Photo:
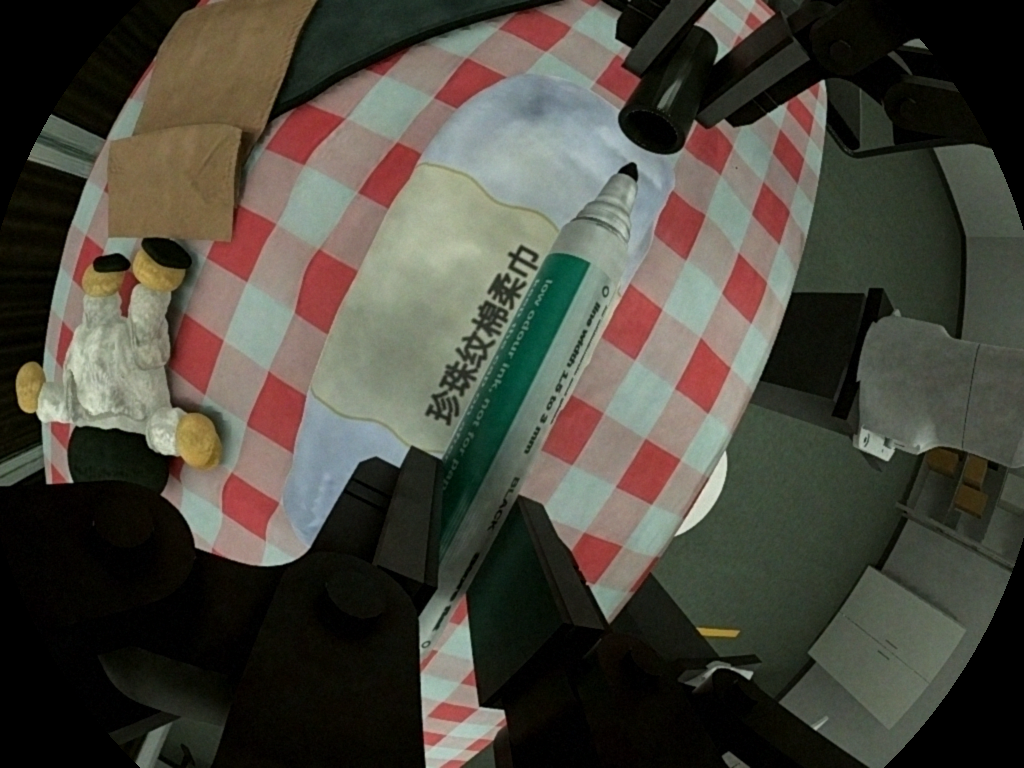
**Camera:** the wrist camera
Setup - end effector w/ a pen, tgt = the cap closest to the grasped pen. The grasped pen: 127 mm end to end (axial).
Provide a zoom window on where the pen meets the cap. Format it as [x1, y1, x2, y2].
[550, 90, 730, 270]
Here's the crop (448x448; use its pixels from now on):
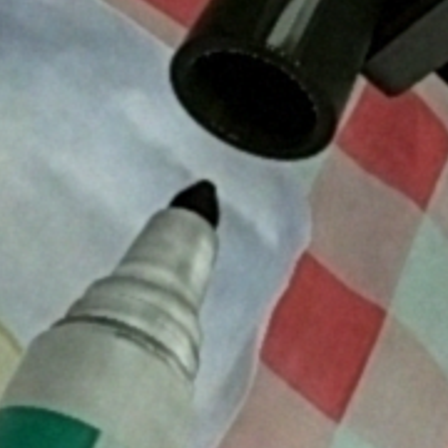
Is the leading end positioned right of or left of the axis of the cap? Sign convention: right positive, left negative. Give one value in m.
0.0000
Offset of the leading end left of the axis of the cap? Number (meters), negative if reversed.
0.0000
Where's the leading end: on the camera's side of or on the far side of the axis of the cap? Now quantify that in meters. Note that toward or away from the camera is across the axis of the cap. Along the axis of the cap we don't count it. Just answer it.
far side, 0.0099 m
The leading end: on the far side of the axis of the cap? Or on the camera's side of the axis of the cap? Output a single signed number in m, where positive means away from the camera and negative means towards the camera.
0.0099
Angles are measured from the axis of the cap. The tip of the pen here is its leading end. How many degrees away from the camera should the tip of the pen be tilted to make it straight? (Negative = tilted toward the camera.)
-10°
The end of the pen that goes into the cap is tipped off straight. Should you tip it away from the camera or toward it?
toward
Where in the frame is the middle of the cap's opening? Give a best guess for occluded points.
(250, 102)
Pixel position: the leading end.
(207, 185)
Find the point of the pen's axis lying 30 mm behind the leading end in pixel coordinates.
(97, 413)
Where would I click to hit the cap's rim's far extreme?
(232, 137)
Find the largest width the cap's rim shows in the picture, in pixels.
141 px
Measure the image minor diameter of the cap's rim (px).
82 px
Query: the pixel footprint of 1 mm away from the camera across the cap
6.5
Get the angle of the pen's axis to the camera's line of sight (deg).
46 degrees
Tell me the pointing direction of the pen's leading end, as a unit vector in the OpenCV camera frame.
[0.45, -0.89, 0.09]
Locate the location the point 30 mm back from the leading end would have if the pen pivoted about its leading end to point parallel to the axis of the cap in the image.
(81, 430)
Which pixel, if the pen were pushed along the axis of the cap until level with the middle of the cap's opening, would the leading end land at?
(223, 155)
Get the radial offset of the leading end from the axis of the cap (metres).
0.0099 m
